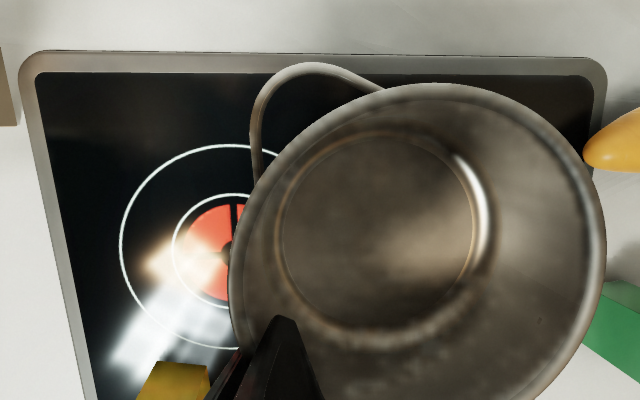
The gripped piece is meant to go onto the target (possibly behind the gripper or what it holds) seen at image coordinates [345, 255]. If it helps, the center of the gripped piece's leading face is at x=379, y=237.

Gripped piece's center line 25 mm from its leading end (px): x=397, y=256
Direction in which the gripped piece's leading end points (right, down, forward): [-0.09, -0.18, 0.98]
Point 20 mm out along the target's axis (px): x=353, y=272
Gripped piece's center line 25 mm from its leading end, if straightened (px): x=399, y=257
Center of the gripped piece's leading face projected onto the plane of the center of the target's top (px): x=371, y=228
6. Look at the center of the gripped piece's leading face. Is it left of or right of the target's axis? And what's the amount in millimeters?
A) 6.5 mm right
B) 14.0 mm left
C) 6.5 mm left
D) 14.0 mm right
D
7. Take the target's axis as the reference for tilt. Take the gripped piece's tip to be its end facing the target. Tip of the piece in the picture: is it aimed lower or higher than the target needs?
lower
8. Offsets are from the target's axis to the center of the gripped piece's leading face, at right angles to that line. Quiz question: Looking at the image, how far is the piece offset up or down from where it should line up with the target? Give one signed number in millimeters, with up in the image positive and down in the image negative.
+14.3 mm
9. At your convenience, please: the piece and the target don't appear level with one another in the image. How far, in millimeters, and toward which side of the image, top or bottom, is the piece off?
Toward the top, 14.3 mm
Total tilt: 3°
